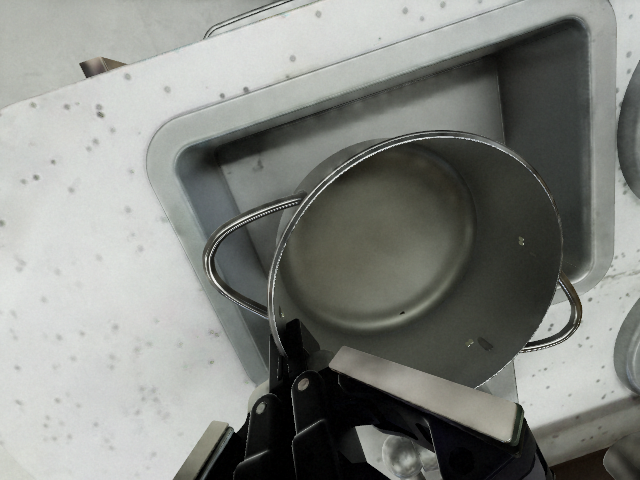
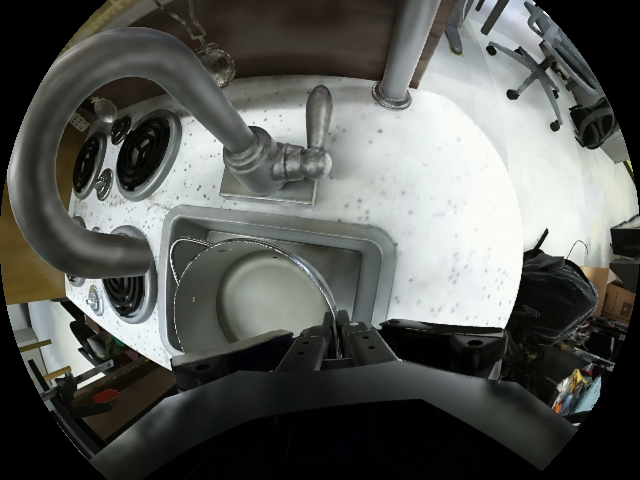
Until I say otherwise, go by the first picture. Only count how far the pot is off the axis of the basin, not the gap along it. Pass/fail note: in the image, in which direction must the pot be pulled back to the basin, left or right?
Right

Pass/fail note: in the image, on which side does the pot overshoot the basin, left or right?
Left

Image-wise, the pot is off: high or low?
Low

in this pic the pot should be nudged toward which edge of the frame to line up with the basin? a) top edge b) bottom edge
a

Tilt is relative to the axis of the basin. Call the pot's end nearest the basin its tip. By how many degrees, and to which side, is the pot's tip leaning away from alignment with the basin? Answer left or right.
3 degrees, left

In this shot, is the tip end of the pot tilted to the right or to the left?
It's tilted to the left.
